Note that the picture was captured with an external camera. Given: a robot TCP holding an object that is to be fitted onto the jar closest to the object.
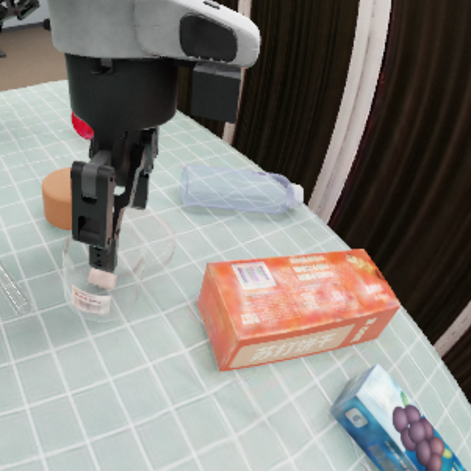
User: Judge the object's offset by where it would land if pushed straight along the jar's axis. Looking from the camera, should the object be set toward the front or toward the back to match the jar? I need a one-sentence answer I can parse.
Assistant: It should be set toward the back.
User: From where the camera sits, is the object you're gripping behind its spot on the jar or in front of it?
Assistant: In front
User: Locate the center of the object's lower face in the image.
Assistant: (128, 242)
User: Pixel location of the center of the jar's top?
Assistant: (104, 246)
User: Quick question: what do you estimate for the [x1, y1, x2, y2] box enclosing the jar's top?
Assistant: [64, 220, 144, 276]
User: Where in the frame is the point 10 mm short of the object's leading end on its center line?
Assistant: (129, 234)
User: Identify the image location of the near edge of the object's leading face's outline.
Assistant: (126, 277)
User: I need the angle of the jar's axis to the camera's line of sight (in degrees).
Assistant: 47
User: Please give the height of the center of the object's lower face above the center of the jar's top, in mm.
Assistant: 10.4
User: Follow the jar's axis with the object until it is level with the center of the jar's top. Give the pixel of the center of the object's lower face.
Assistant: (127, 251)
